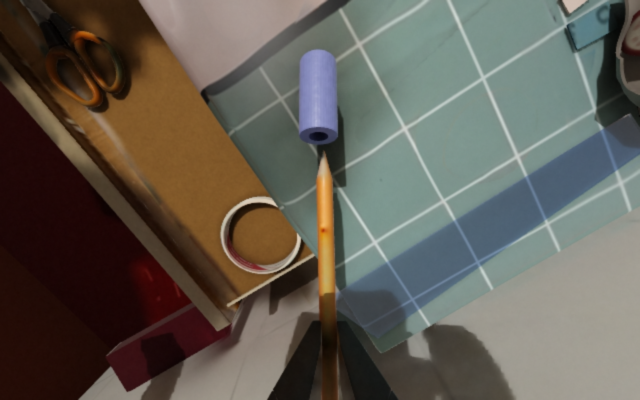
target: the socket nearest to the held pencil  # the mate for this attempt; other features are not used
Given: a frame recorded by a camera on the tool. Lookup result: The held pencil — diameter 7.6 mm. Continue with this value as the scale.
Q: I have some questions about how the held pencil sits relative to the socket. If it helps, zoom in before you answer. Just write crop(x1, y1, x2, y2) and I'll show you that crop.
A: crop(260, 90, 380, 210)
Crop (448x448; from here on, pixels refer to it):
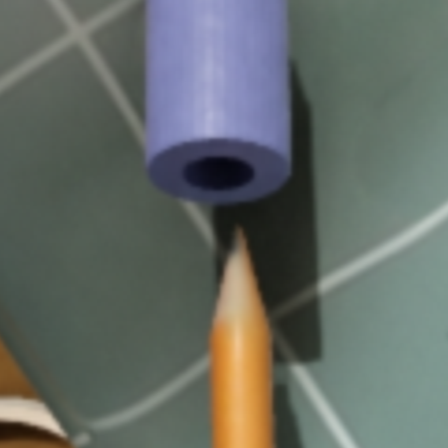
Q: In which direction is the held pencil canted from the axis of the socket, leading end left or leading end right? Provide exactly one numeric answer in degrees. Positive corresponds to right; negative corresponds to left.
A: -0.9
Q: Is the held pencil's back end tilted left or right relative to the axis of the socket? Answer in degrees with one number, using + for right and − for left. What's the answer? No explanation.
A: 0.9
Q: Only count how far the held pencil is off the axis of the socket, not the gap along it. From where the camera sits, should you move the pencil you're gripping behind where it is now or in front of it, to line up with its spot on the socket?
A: In front
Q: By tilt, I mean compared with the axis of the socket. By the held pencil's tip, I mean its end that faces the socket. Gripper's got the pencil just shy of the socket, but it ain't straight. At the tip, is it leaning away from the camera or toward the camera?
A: Toward
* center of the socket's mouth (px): (218, 174)
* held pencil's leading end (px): (237, 225)
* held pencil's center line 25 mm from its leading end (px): (242, 421)
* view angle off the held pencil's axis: 71.3 degrees
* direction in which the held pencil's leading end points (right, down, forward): [-0.02, -1.00, 0.08]
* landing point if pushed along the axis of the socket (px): (237, 195)
